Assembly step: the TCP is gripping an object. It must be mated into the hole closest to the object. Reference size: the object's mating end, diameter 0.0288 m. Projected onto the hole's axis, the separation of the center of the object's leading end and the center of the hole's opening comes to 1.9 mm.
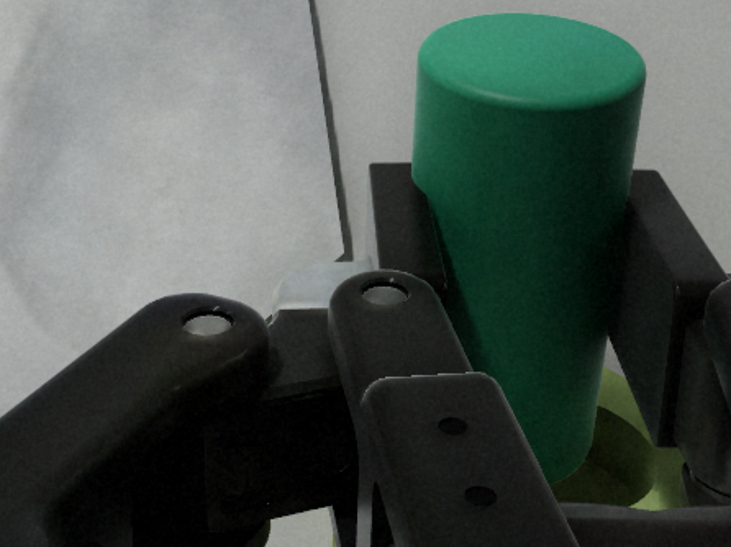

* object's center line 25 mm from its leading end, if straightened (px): (510, 278)
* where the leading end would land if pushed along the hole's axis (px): (492, 439)
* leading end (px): (494, 428)

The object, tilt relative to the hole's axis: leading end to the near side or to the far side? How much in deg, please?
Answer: 8° to the far side

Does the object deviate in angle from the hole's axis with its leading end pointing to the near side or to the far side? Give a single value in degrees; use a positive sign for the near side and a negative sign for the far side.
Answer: -8
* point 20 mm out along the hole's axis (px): (558, 329)
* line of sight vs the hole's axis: 57°
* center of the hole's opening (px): (543, 448)
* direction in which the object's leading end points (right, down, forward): [-0.01, 0.88, 0.47]
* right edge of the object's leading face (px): (591, 443)
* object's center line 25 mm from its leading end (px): (508, 290)

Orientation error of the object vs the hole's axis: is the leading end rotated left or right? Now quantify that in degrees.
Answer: 0°
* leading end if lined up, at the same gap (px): (545, 437)

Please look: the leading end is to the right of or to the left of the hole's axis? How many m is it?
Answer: 0.0076 m left
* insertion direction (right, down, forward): [-0.04, 0.94, 0.35]
